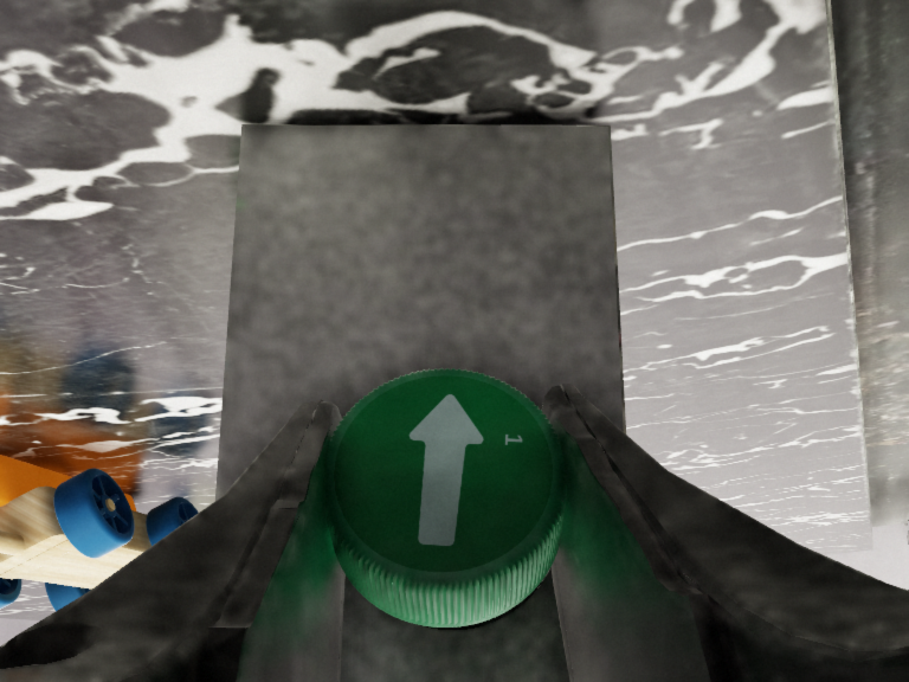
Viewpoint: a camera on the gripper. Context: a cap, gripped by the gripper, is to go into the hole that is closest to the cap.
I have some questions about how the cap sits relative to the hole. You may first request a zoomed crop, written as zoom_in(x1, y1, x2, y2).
zoom_in(200, 232, 650, 682)
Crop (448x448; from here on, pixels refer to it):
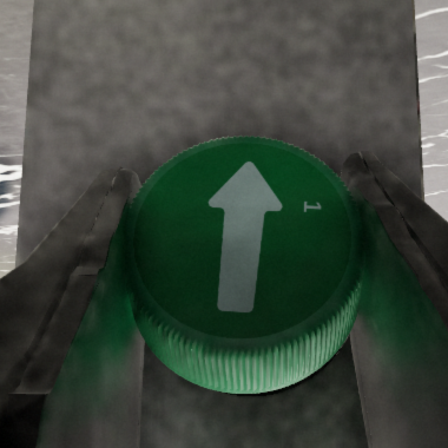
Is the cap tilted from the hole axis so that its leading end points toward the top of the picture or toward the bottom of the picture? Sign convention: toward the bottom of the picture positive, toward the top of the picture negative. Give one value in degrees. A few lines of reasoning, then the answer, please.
Leading end at (245, 281)
10 mm back along its center line: (243, 246)
If it were straight, that would be at (245, 267)
The difference has a component of 21.7 px toward the top of the picture
At about 8.25 px/mm, that's 21.7 / 8.25 = 2.6 mm
Its tail end leans asin(2.6 / 10) = 15° that way, so its leading end points toward the bottom of the picture
Final answer: 15
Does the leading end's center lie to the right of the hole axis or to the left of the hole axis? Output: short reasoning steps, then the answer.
Leading end at (245, 281), hole at (251, 284)
Gap along the axis ≈ 22.9 mm
Pushed straight in, it lands at (246, 306)
Its miss has a component of 5.2 px to the left
Scale that way ≈ 6.7 px/mm
Offset = 5.2 / 6.7 = 0.8 mm
Final answer: Left
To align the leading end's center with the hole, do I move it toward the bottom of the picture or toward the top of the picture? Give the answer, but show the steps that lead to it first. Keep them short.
Leading end at (245, 281), hole at (251, 284)
Gap along the axis ≈ 22.9 mm
Pushed straight in, it lands at (246, 306)
Its miss has a component of 21.6 px toward the bottom of the picture
Scale that way ≈ 6.72 px/mm
Offset = 21.6 / 6.72 = 3.2 mm
Final answer: Up
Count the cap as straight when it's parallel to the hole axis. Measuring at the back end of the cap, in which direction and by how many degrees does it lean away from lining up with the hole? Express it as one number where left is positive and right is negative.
+2°
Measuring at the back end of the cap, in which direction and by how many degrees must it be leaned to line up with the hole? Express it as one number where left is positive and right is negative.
-2°
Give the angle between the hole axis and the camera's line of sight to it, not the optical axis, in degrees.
9
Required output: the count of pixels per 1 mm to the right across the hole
6.7
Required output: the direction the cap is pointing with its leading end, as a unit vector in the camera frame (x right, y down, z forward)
[0.02, 0.56, 0.83]
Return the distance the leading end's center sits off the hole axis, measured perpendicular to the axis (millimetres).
3.3
